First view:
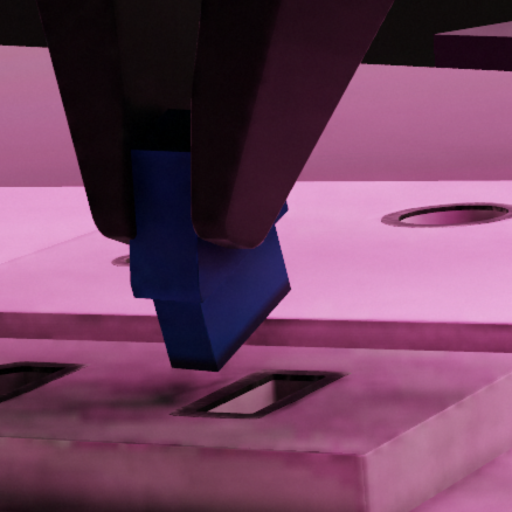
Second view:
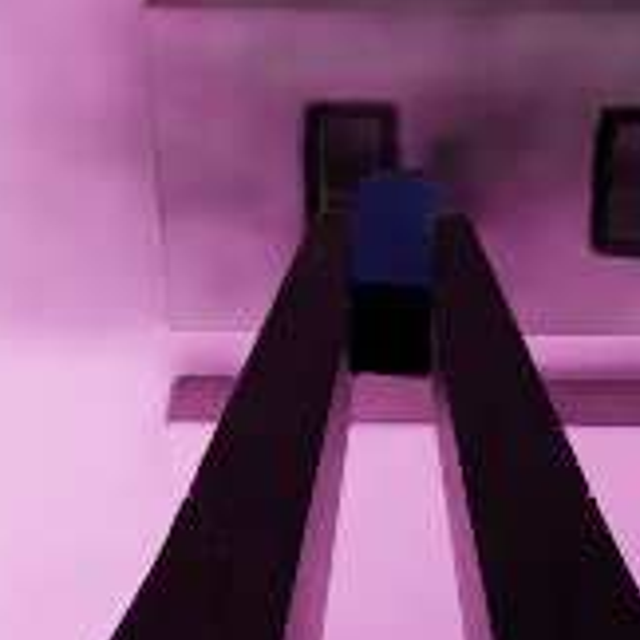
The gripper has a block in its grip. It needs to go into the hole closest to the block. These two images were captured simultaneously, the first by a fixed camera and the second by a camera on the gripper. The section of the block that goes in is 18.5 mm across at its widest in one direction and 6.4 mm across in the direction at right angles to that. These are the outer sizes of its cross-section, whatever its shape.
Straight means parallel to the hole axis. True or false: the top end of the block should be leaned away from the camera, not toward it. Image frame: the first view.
True

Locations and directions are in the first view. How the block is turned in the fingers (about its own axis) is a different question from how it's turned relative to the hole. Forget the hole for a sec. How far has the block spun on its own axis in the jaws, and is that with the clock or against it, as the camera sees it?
5 degrees with the clock

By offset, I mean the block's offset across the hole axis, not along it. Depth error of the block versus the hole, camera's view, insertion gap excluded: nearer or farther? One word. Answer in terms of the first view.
farther

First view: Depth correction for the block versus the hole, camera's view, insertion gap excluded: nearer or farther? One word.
nearer

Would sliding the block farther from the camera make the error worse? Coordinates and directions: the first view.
Yes

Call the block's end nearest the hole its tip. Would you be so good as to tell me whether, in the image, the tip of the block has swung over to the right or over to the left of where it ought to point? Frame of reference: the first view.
It has swung 9° over to the right.

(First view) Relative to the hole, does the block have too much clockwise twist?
Yes.

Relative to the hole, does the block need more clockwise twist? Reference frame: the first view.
No.

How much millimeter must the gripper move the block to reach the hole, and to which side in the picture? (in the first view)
3 mm to the right

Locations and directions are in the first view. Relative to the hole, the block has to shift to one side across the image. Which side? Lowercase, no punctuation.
right

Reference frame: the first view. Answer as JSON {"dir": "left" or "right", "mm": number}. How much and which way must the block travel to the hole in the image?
{"dir": "right", "mm": 3}
